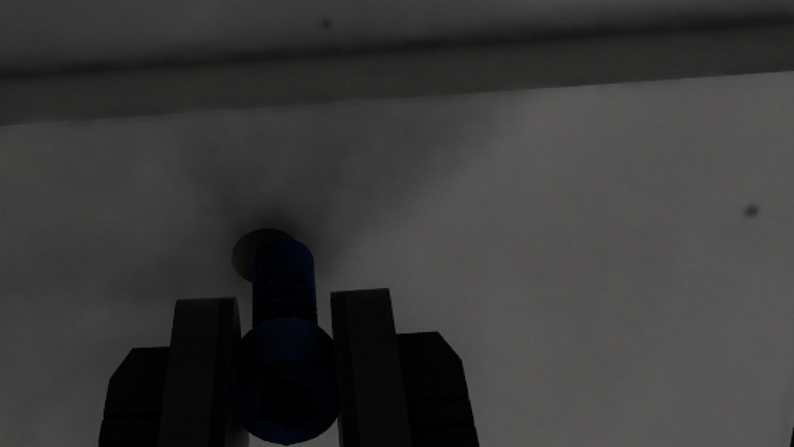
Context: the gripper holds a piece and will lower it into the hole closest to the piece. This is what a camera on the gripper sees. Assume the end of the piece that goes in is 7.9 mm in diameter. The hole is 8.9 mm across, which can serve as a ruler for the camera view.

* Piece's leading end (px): (283,261)
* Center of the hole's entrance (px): (266,257)
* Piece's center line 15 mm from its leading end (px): (285,332)
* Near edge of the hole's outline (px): (265,229)
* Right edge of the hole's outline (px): (301,255)
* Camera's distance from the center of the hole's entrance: 17.8 cm
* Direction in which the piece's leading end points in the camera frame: [-0.04, -0.47, 0.88]
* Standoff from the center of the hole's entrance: 2 mm
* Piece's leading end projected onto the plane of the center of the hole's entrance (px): (282,254)
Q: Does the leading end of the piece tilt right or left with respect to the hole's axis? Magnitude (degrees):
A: 0.9 degrees right
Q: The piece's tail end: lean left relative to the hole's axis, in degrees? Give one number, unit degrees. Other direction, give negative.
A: 0.9
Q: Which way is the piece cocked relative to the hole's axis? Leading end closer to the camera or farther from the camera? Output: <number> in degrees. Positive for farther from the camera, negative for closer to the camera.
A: 2.8
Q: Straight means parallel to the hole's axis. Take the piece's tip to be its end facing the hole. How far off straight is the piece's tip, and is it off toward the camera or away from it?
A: 2.8°, away from the camera
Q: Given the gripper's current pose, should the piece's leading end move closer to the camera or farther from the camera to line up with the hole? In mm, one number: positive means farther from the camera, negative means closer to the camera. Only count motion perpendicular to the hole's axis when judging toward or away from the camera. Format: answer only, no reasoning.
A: 0
